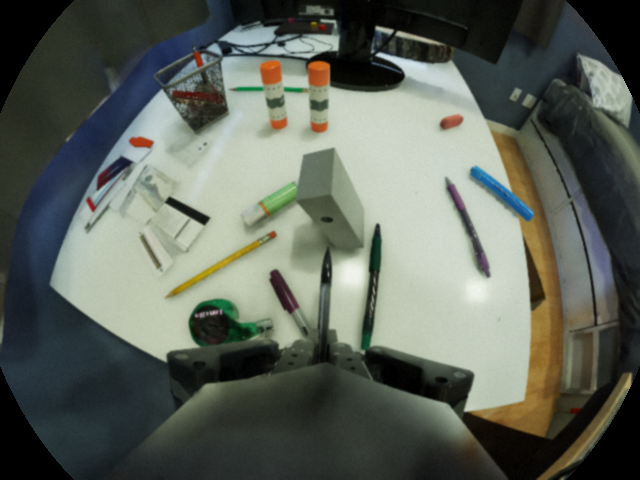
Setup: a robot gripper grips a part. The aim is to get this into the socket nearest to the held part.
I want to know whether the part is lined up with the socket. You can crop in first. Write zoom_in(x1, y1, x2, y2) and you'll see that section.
zoom_in(280, 190, 380, 290)
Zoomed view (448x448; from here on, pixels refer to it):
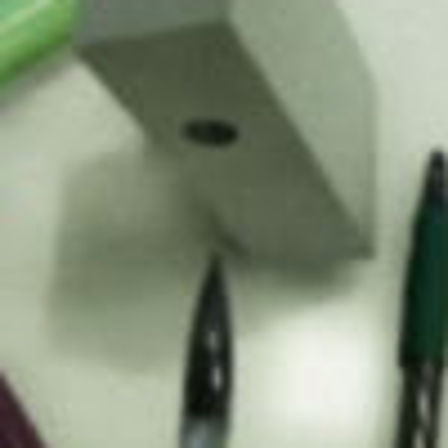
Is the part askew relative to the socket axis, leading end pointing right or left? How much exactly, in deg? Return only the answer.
Left, 1°
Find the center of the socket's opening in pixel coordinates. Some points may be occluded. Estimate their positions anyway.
x=210, y=133
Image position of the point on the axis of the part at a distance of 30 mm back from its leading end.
x=205, y=430
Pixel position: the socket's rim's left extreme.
x=182, y=131
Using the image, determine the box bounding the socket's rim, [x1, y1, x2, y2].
[182, 119, 237, 146]
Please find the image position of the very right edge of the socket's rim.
x=237, y=135
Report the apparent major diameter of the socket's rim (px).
55 px
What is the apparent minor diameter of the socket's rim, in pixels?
26 px
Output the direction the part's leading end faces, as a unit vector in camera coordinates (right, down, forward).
[0.07, -0.94, 0.33]
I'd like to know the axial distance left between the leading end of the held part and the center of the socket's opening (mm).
22.5 mm
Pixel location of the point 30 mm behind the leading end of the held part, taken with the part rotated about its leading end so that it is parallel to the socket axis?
x=202, y=428
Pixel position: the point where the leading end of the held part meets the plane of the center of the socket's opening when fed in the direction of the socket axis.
x=224, y=140
